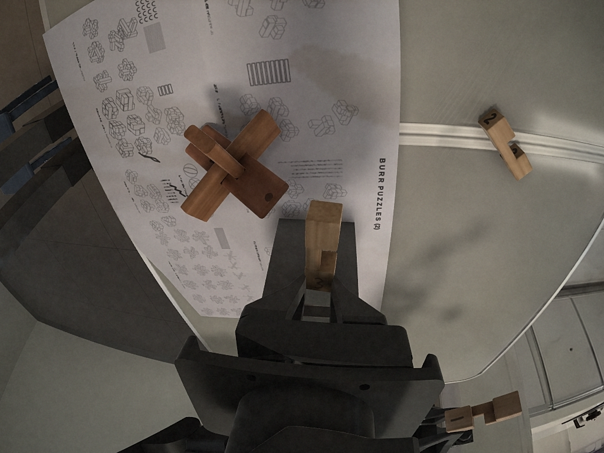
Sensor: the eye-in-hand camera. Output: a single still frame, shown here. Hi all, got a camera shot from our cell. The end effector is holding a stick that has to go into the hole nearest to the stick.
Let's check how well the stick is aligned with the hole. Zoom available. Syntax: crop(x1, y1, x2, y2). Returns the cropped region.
crop(260, 220, 400, 360)
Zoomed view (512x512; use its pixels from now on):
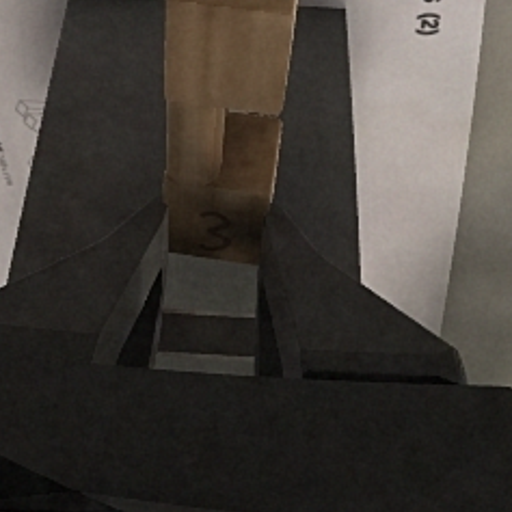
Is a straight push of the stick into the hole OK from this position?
Not yet. Turn the stick 6° anticlockwise, as seen from its tail end. Then guide it straight in.
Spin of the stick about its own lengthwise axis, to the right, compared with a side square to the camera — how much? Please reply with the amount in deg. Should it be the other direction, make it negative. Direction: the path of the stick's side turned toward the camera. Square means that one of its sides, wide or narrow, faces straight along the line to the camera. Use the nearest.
-5
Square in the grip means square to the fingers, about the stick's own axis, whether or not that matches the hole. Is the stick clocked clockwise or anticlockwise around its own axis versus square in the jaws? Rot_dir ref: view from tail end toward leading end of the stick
clockwise
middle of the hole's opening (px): [213, 266]
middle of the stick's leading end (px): [218, 222]
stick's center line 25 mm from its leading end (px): [225, 133]
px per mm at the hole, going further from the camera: 4.1
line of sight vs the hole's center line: 35°
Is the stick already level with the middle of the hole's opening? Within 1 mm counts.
no
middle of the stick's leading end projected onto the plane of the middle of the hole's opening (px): [215, 267]
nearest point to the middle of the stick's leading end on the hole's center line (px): [216, 220]
